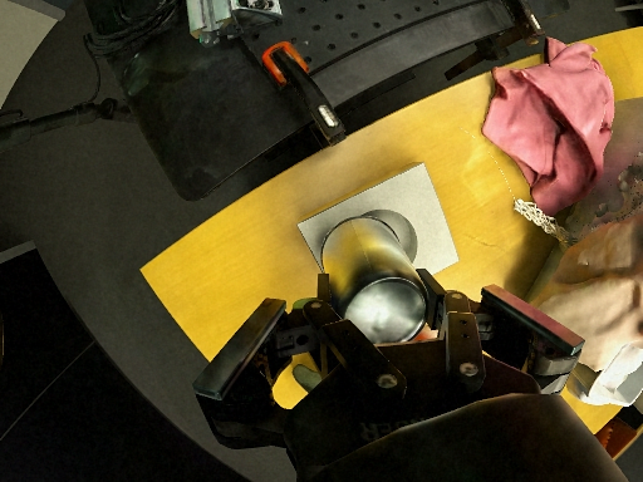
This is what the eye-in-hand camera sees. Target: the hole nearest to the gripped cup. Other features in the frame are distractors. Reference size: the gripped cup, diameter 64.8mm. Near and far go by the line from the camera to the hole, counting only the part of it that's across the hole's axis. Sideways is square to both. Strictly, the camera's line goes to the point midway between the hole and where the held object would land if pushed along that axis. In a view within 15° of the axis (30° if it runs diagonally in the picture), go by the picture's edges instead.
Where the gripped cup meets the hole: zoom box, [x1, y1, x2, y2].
[240, 170, 460, 390]
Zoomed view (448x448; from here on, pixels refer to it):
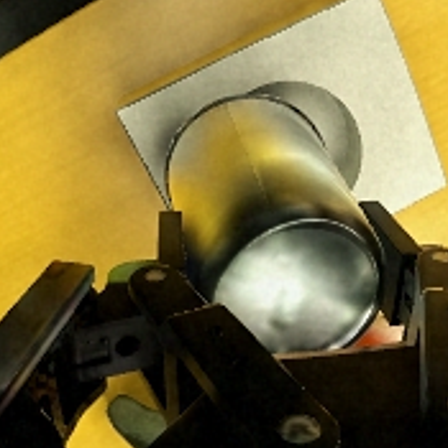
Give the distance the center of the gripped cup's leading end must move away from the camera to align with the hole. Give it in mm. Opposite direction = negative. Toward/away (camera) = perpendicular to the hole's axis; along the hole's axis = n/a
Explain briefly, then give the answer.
Leading end at (247, 174), hole at (286, 160)
Gap along the axis ≈ 23.6 mm
Pushed straight in, it lands at (239, 157)
Its miss has a component of 26.5 px towards the camera
Scale that way ≈ 2.17 px/mm
Offset = 26.5 / 2.17 = 12.2 mm
So: 12.2
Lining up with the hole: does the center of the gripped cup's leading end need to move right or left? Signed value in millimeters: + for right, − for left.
17.0
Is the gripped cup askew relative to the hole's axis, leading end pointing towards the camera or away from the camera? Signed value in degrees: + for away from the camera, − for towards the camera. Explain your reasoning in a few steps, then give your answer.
If it were straight, the gripped cup would be seen about 20° from end-on
It's seen about 22° from end-on
Its rear end leans 22 - 20 = 2° away from the camera, so its leading end points towards the camera
So: -2
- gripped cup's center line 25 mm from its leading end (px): (257, 198)
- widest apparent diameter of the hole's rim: 159 px
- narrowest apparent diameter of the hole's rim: 148 px
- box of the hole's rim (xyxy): [207, 81, 362, 233]
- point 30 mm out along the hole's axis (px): (302, 182)
